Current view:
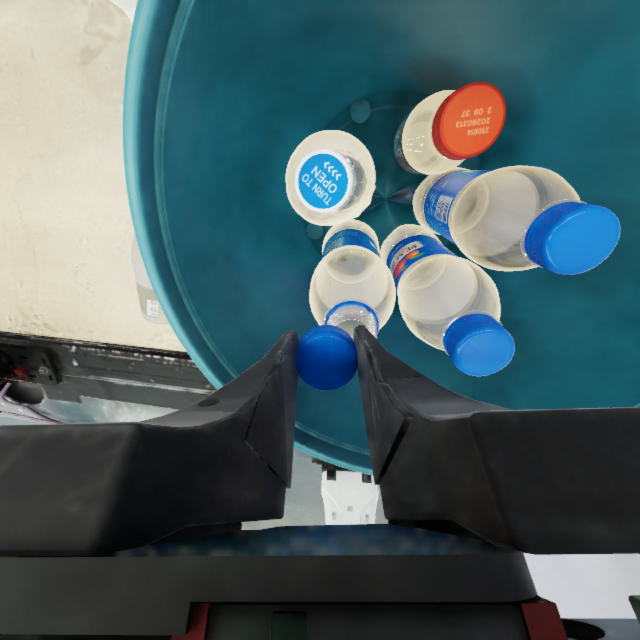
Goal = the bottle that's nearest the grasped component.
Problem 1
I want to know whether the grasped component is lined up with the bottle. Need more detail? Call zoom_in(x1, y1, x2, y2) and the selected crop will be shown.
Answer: zoom_in(240, 280, 390, 430)
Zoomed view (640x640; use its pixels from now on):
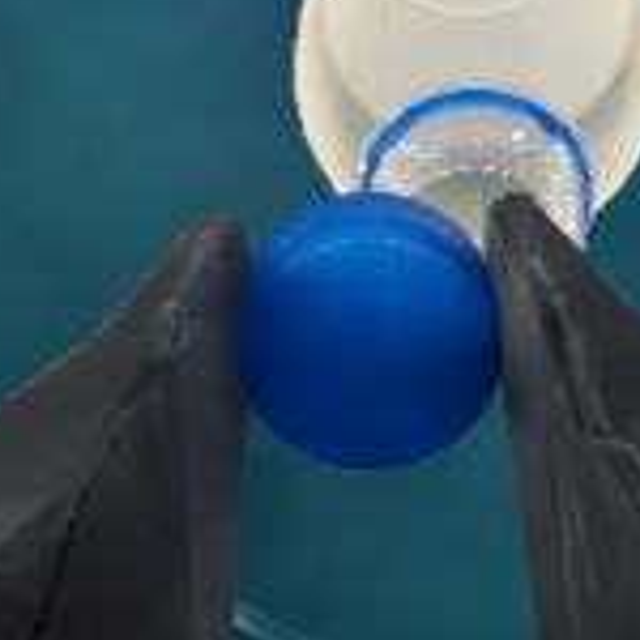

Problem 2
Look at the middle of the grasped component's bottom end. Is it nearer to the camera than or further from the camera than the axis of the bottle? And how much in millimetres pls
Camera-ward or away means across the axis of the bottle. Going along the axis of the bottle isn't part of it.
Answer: 4.2 mm further

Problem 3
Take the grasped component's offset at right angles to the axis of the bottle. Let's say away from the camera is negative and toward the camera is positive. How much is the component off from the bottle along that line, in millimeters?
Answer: -4.2 mm

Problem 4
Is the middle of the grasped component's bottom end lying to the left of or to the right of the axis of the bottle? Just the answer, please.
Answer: left

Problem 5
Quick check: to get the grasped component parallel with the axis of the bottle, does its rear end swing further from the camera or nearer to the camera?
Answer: further

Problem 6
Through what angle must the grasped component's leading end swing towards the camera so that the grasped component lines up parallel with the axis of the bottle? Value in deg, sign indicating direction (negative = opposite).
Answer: 14
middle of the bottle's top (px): [475, 250]
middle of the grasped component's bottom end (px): [369, 314]
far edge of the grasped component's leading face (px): [365, 433]
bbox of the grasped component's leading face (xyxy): [241, 190, 497, 433]
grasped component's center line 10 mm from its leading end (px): [369, 344]
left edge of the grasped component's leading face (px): [241, 308]
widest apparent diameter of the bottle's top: 202 px
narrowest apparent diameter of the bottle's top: 173 px
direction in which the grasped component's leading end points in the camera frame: [0.02, -0.22, 0.98]
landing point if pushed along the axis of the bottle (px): [374, 272]
